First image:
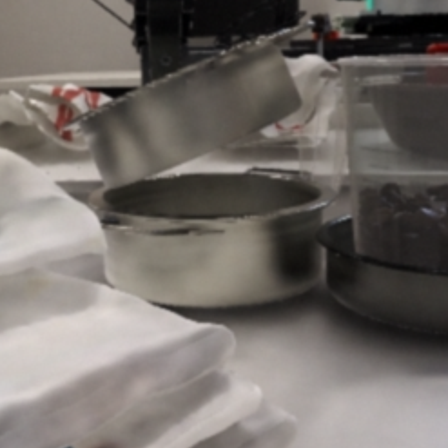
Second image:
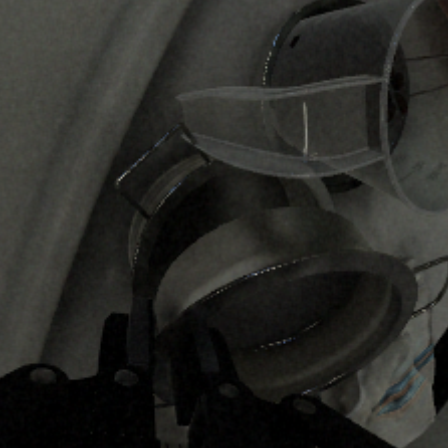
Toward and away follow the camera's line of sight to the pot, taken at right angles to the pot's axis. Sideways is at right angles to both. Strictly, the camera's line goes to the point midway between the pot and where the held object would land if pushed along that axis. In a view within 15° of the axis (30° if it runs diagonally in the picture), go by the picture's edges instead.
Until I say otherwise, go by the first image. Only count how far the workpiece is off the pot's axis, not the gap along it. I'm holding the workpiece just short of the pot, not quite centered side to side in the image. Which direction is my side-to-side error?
Leftward.
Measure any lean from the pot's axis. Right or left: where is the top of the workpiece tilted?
left
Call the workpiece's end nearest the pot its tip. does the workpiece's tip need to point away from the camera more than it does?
yes
